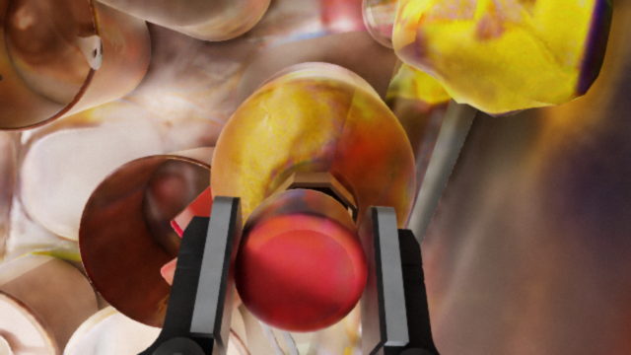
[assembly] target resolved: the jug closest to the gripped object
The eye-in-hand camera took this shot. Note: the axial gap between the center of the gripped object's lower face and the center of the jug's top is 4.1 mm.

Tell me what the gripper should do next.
Swing the gripped object's back end 4 deg left and 4 deg towards the camera, pivoting on its leading end. Move the gripped object 3.3 mm right and 4.2 mm towards the camera. Then slide it straight on.
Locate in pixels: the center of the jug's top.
[311, 226]
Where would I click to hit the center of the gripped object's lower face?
[299, 243]
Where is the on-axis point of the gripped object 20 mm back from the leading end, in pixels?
[302, 275]
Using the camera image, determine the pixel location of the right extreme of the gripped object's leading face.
[357, 244]
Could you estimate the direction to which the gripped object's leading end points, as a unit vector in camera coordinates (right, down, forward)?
[-0.06, -0.29, 0.96]
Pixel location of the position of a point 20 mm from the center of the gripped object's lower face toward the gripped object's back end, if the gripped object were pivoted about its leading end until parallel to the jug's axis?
[297, 269]
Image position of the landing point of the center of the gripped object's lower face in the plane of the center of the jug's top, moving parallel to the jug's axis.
[300, 238]
